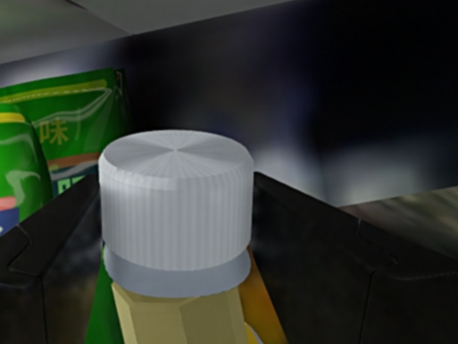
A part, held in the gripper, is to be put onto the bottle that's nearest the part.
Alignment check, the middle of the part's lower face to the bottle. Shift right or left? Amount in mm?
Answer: 1.9 mm left
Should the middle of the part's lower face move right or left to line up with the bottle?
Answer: left
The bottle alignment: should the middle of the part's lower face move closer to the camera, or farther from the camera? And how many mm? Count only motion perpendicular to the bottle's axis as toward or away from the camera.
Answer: 0.5 mm farther
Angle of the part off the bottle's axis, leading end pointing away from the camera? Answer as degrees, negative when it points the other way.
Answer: +7.1
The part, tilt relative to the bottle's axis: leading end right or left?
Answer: left
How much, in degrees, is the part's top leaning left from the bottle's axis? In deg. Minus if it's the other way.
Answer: -10.8
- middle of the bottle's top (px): [172, 270]
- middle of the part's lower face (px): [175, 249]
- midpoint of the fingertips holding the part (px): [166, 192]
